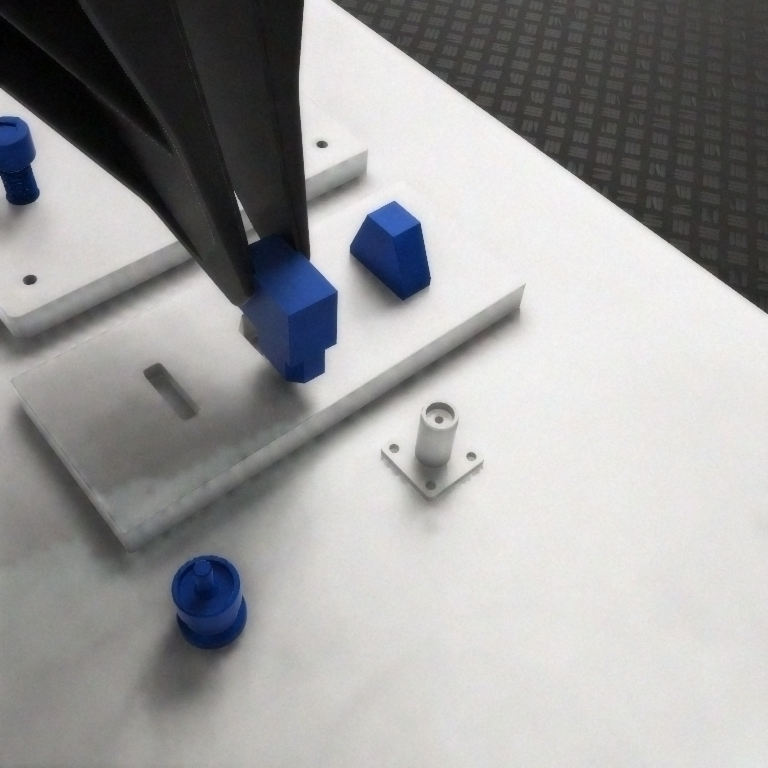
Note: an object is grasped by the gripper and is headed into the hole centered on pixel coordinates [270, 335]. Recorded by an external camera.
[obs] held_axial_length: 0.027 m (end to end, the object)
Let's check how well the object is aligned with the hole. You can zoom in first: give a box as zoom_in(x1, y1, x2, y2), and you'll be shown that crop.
zoom_in(120, 240, 450, 570)
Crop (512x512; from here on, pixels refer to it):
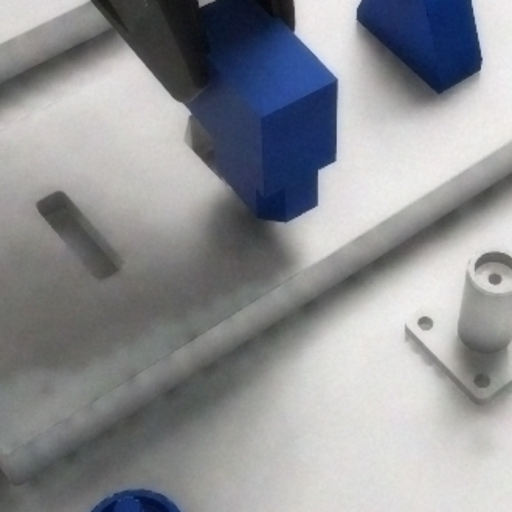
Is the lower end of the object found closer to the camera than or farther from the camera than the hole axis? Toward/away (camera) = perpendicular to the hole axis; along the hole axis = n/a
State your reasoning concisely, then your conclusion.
Bottom at (260, 180), hole at (232, 147)
Gap along the axis ≈ 6.0 mm
Pushed straight in, it lands at (261, 206)
Its miss has a component of 59.3 px closer to the camera
Scale that way ≈ 5.15 px/mm
Offset = 59.3 / 5.15 = 11.5 mm
Final answer: Closer
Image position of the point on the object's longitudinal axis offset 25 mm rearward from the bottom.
(255, 58)
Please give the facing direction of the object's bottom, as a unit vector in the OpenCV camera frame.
[-0.06, 0.61, 0.79]
